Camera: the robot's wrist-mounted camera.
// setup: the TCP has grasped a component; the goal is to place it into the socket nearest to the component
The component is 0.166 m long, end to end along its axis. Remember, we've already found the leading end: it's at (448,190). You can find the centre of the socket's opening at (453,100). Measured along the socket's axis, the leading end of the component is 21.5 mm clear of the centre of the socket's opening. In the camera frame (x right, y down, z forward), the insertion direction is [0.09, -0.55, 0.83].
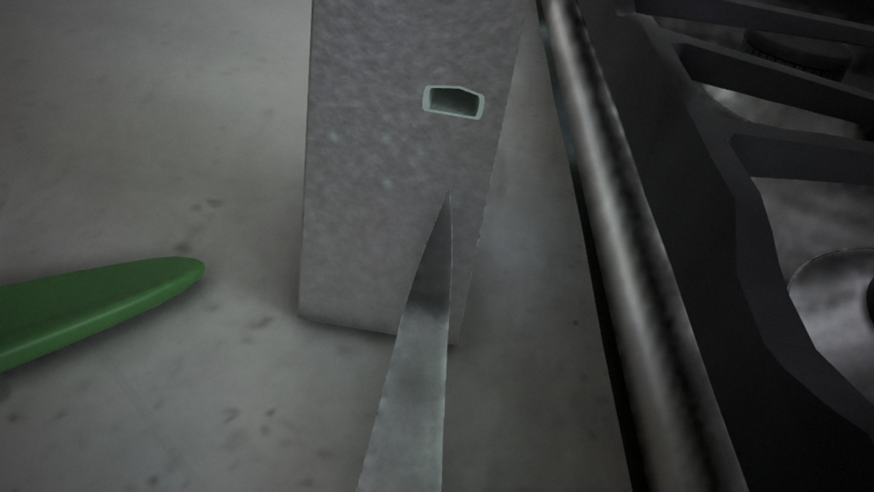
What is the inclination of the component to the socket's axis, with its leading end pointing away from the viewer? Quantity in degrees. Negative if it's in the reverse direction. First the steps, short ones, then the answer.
Leading end at (448,190)
50 mm back along its center line: (409,442)
If it were straight, that would be at (409,432)
The difference has a component of 10.1 px away from the viewer
At about 6.83 px/mm, that's 10.1 / 6.83 = 1.5 mm
Its rear end leans asin(1.5 / 50) = 2° that way, so its leading end points toward the viewer
Answer: -2

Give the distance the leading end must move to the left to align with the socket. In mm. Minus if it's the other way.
1.8

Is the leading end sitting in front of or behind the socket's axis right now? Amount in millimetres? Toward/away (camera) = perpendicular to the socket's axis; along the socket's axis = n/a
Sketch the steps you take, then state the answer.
Leading end at (448,190), socket at (453,100)
Gap along the axis ≈ 21.5 mm
Pushed straight in, it lands at (458,132)
Its miss has a component of 30.8 px away from the viewer
Scale that way ≈ 5.23 px/mm
Offset = 30.8 / 5.23 = 5.9 mm
Answer: Behind, 5.9 mm
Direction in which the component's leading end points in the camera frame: [0.09, -0.57, 0.82]
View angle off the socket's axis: 23°
